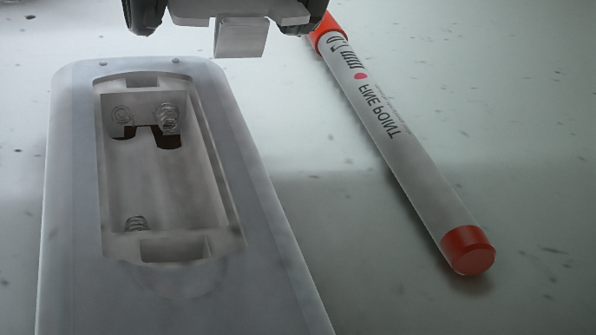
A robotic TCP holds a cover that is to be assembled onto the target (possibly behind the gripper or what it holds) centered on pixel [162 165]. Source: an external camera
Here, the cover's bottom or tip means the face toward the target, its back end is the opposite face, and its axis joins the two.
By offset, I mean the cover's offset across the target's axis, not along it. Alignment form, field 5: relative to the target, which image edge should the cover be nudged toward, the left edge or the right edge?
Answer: Left edge

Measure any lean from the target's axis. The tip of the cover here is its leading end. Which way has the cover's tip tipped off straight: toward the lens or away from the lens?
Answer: Away from the lens, by 3°.

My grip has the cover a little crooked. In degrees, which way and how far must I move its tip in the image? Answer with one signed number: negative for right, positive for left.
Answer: -3°

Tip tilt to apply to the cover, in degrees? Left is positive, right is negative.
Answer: -3°

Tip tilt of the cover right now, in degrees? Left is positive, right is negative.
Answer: +3°
